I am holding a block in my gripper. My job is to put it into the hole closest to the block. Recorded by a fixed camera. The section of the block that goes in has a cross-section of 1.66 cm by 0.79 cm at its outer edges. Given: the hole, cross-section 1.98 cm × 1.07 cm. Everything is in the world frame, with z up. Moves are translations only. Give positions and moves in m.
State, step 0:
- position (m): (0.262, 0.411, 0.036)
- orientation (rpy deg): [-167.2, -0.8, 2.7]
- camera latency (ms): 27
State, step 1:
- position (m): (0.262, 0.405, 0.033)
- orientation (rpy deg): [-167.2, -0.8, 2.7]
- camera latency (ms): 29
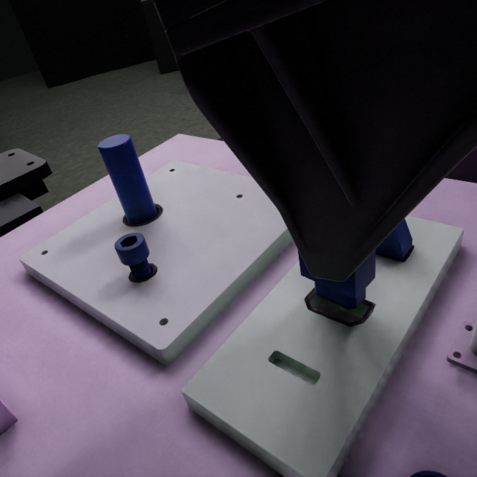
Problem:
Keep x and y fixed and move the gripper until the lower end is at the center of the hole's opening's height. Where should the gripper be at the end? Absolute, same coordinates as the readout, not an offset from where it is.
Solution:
(0.262, 0.405, 0.029)
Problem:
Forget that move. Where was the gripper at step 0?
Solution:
(0.262, 0.411, 0.036)
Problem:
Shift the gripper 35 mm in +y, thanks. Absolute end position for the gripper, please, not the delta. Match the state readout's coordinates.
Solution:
(0.262, 0.440, 0.033)
